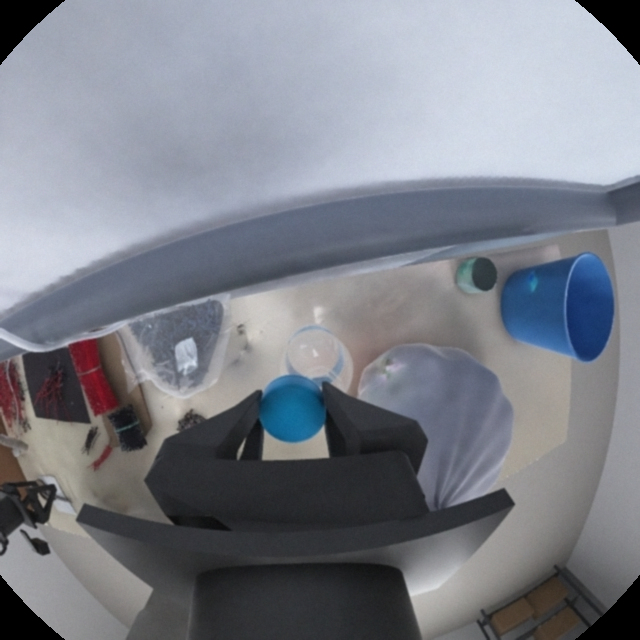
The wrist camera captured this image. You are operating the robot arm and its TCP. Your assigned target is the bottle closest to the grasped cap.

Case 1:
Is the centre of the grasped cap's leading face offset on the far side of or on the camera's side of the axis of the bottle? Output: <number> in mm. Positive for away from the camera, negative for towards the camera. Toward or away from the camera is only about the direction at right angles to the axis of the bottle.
-7.0
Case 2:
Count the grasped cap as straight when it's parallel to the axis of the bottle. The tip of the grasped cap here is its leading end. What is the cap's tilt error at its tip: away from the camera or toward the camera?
The tip is off by 6° toward the camera.
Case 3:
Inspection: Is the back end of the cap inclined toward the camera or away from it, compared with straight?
The back end is inclined 6° away from the camera.
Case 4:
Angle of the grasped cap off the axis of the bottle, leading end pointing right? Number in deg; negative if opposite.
0
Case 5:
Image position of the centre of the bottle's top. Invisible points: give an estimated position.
(321, 394)
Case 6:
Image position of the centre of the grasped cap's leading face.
(292, 403)
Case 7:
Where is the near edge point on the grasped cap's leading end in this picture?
(290, 374)
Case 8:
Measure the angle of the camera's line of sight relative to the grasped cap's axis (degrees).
26°
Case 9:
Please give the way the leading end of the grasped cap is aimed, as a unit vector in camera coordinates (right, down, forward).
[-0.06, -0.16, 0.99]
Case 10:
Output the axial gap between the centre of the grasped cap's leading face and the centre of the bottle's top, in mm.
33.5 mm
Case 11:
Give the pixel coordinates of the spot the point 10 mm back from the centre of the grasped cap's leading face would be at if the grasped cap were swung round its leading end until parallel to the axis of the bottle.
(292, 410)
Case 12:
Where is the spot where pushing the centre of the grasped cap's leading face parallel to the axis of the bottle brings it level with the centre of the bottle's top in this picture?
(294, 385)
